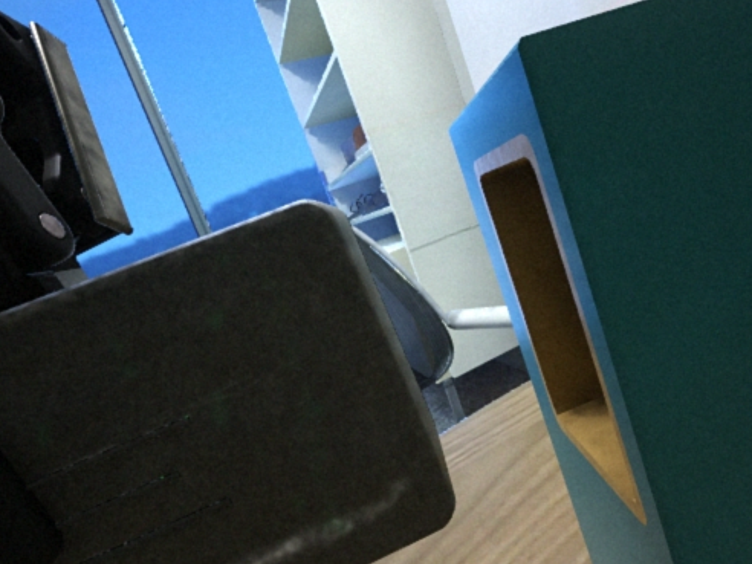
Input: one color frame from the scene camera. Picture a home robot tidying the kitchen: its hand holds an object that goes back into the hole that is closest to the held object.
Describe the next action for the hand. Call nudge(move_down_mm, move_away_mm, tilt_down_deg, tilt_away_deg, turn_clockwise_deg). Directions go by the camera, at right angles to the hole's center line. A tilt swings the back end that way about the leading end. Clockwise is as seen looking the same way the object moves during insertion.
nudge(5.6, 3.1, -2, -1, 1)
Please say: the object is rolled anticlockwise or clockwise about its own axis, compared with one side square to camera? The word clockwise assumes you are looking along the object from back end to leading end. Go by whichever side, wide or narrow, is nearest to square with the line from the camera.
Clockwise
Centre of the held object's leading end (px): (395,340)
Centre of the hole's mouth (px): (546,317)
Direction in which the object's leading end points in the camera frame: [0.92, -0.38, 0.13]
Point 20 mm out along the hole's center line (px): (440,358)
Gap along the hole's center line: 25.9 mm
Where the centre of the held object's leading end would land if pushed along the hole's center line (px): (538,286)
